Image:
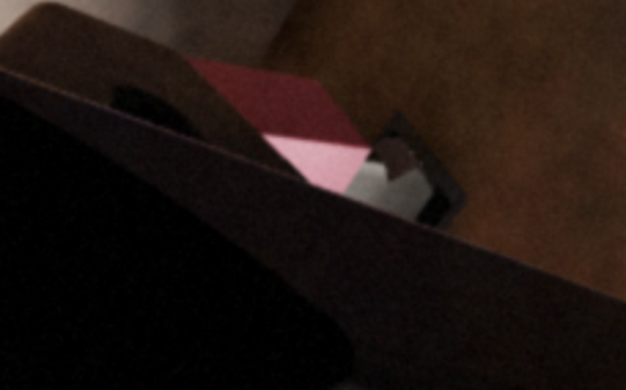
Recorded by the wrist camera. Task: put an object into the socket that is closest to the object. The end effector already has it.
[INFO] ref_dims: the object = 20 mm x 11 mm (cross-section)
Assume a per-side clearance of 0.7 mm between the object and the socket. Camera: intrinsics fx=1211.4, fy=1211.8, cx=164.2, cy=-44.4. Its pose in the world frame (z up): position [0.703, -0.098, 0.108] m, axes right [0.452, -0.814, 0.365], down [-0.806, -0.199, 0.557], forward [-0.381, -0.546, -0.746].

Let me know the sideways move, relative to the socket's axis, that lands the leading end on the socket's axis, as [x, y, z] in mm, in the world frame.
[-7.7, 0.0, -2.7]

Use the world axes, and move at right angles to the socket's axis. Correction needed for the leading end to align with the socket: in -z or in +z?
-z

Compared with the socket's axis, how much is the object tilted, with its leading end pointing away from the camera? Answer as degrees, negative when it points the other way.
1

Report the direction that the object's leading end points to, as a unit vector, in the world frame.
[0.00, -1.00, -0.02]

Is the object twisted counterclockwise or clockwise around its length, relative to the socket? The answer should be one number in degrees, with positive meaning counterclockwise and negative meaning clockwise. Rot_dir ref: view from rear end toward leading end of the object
2

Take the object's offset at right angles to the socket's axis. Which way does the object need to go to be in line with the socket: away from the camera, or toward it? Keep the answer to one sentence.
It needs to go away from the camera.

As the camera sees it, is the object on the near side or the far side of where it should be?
the near side

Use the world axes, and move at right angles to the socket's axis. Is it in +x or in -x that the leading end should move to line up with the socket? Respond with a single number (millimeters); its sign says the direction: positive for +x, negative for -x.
-7.7

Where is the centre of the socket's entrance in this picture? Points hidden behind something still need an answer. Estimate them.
(371, 234)

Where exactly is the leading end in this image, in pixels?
(406, 201)

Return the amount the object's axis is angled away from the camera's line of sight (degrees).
43°

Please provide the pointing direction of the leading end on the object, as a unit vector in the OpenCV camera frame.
[0.81, 0.19, 0.56]

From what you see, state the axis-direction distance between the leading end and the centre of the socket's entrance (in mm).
2.2 mm

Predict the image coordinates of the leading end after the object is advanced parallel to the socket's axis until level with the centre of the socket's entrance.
(420, 202)

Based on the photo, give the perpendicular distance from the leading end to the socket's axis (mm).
8.2 mm
